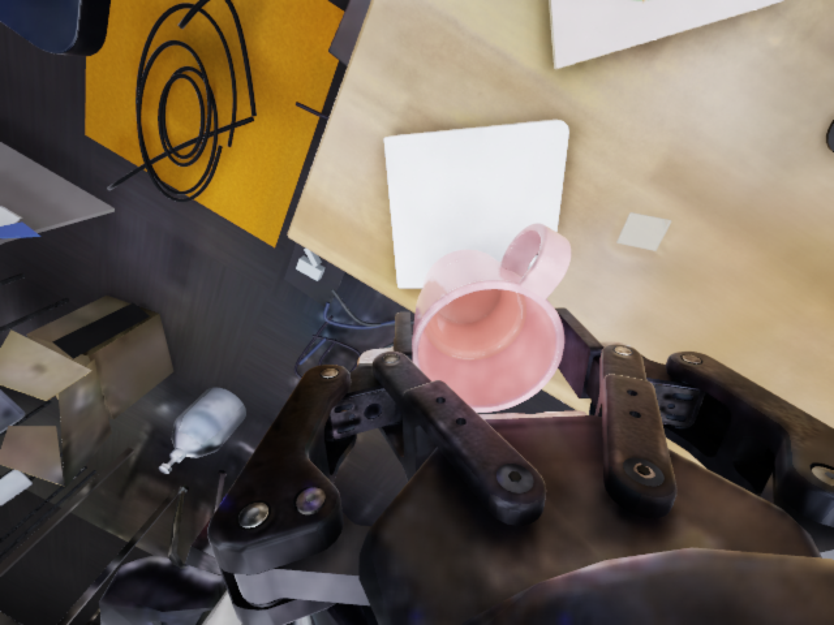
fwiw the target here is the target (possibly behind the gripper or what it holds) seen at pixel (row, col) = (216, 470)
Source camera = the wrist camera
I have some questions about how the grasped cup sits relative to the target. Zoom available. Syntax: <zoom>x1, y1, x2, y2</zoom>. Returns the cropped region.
<zoom>300, 0, 730, 430</zoom>
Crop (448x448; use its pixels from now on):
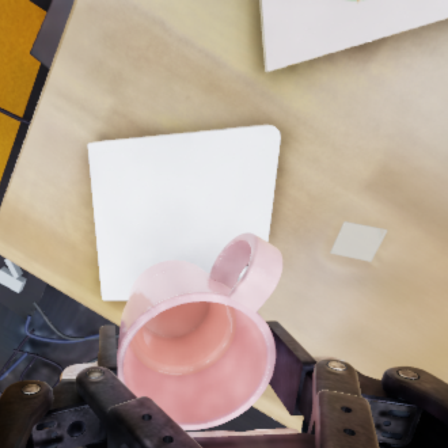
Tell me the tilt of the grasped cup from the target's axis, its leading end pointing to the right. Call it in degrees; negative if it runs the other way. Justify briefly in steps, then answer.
Leading end at (171, 301)
50 mm back along its center line: (188, 348)
If it were straight, that would be at (158, 352)
The difference has a component of 27.4 px to the right
At about 2.38 px/mm, that's 27.4 / 2.38 = 11.5 mm
Its back end leans asin(11.5 / 50) = 13° that way, so its leading end points to the left
So: -13
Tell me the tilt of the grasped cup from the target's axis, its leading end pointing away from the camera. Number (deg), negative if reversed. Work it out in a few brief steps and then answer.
Leading end at (171, 301)
50 mm back along its center line: (188, 348)
If it were straight, that would be at (158, 352)
The difference has a component of 10.0 px nearer to the camera
At about 1.98 px/mm, that's 10.0 / 1.98 = 5.1 mm
Its back end leans asin(5.1 / 50) = 6° that way, so its leading end points further from the camera
So: 6
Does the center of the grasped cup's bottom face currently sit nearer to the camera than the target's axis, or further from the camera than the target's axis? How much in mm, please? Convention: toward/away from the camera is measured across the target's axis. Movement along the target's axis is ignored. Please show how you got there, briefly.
Leading end at (171, 301), target at (178, 225)
Gap along the axis ≈ 26.4 mm
Pushed straight on, it lands at (176, 282)
Its miss has a component of 54.9 px further from the camera
Scale that way ≈ 1.68 px/mm
Offset = 54.9 / 1.68 = 32.7 mm
So: 32.7 mm further
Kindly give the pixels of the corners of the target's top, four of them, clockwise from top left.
(83, 139), (282, 124), (264, 304), (101, 300)
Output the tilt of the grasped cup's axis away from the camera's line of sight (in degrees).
25
